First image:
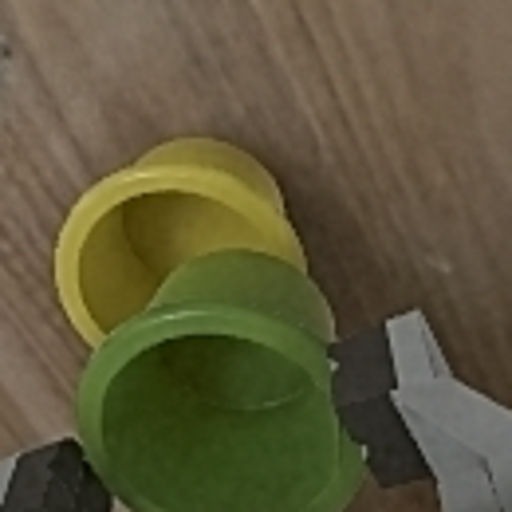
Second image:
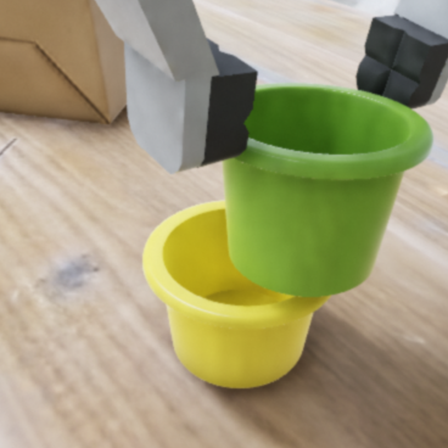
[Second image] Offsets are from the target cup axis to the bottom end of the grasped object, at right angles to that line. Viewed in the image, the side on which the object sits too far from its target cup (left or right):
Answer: Right
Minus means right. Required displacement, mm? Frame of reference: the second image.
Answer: 15.8 mm
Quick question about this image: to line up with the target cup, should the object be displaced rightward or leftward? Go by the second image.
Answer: It should be displaced leftward.
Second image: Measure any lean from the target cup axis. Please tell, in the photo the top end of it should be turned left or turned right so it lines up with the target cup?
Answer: right
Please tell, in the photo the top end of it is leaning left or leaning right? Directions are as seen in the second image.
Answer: left
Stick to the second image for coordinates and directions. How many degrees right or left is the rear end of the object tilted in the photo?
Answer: 2° left.
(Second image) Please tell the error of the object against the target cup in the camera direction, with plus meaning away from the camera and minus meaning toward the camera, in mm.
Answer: -3.4 mm
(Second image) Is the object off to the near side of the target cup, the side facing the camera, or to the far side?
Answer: near
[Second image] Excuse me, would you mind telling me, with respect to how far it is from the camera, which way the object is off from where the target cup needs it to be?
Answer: Too near the camera
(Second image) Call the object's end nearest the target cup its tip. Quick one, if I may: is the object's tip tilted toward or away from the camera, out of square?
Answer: Toward
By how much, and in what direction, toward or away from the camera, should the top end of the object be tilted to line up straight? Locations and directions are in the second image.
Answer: 3° toward the camera
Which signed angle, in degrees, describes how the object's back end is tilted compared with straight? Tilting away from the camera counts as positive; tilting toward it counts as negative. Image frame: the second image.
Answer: +3°
